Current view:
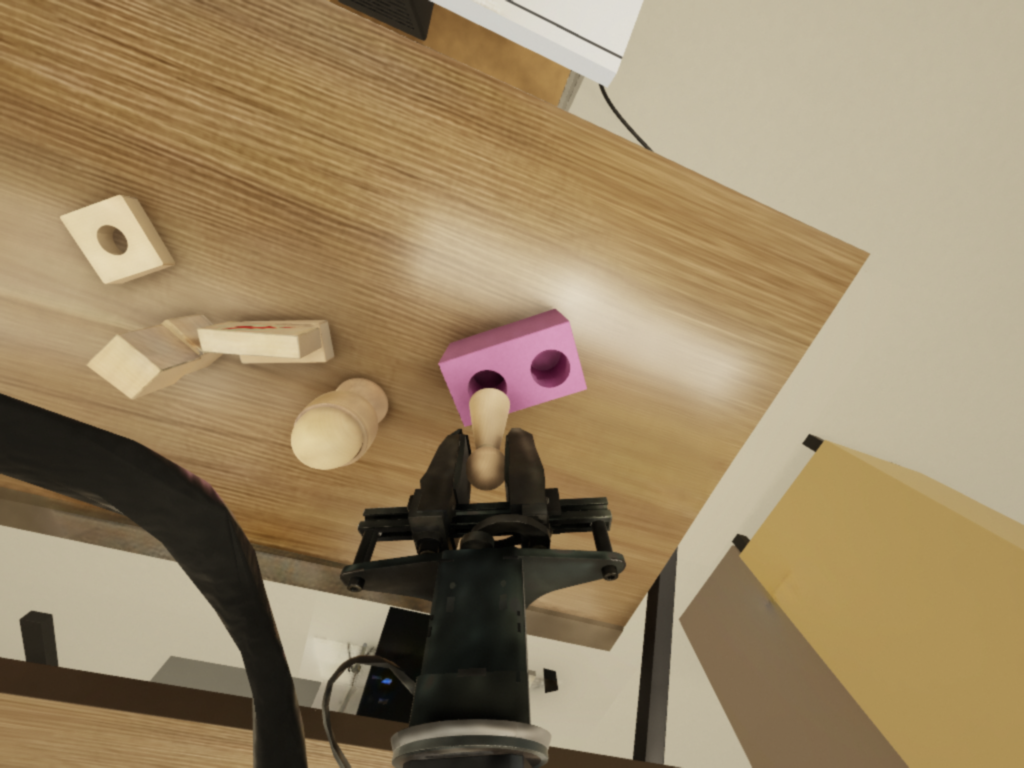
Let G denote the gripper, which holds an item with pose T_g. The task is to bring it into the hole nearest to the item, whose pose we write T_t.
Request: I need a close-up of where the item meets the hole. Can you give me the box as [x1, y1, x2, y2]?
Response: [380, 310, 580, 510]
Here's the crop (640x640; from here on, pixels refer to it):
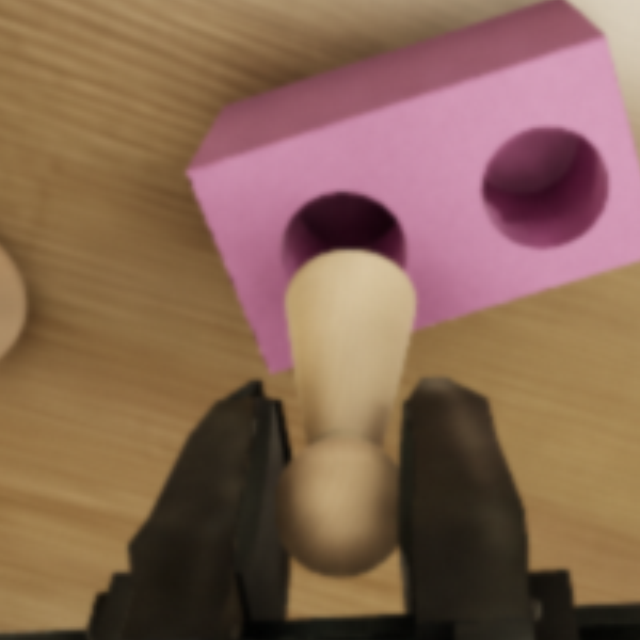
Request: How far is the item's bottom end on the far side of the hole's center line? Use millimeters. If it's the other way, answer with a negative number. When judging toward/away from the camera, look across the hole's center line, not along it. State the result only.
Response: +3.7
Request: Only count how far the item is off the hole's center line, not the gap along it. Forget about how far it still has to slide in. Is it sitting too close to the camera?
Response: No
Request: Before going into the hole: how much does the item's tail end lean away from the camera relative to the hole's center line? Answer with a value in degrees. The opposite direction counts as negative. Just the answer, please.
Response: +14
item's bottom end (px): (351, 302)
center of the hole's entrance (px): (344, 252)
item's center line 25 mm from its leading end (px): (347, 392)
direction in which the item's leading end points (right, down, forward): [-0.03, -0.56, 0.83]
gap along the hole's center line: 16.4 mm
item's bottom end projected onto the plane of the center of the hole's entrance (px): (353, 270)
